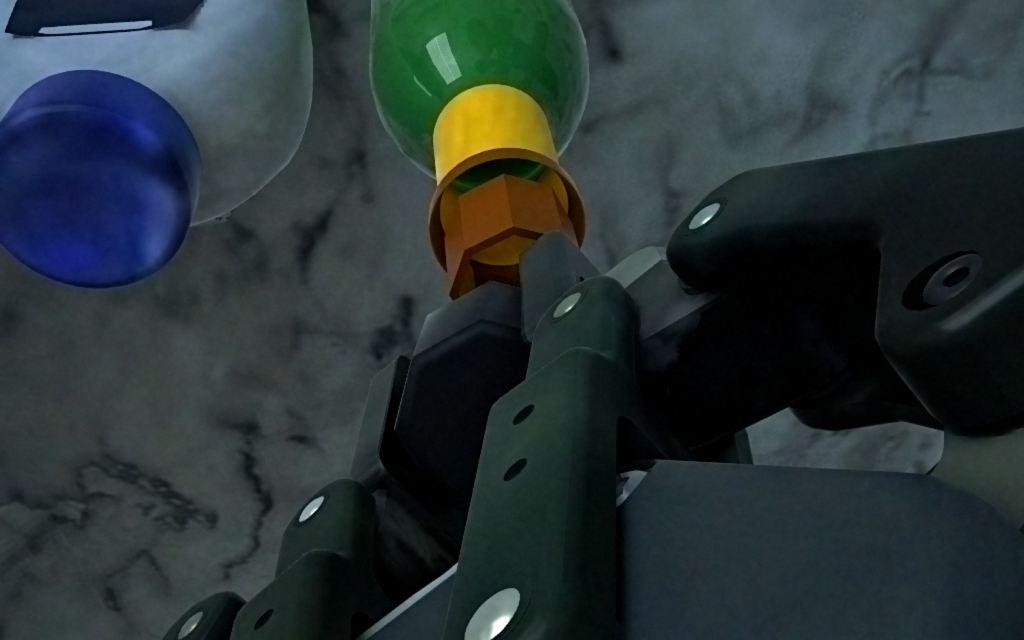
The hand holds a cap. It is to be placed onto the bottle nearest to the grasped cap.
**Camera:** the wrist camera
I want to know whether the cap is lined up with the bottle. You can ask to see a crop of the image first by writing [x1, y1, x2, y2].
[340, 210, 680, 550]
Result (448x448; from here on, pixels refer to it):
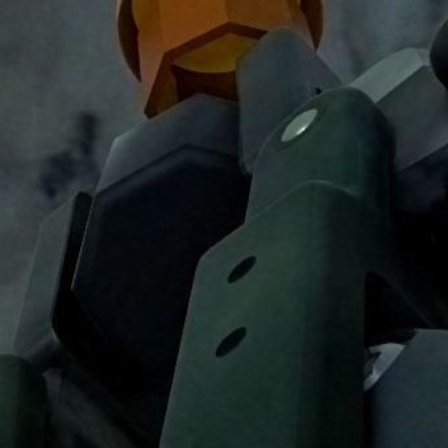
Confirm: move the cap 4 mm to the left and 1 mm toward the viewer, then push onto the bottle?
No. That move goes the wrong way. Tilt the cap's rear end 5° to the right and 17° away from the viewer, pivoting on its leading end. Shift the cap 4 mm to the right and 1 mm toward the viewer. Then push it straight on.
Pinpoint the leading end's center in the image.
[215, 205]
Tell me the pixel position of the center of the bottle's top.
[235, 101]
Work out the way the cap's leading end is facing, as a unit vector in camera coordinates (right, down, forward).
[0.04, -0.30, 0.95]
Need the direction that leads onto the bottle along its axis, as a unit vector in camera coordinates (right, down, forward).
[-0.09, -0.55, 0.83]
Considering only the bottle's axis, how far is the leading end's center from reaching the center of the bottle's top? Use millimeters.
18 mm
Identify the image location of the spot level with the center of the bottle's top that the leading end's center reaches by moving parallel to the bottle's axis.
[203, 117]
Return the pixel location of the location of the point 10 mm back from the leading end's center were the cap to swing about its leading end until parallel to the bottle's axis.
[223, 260]
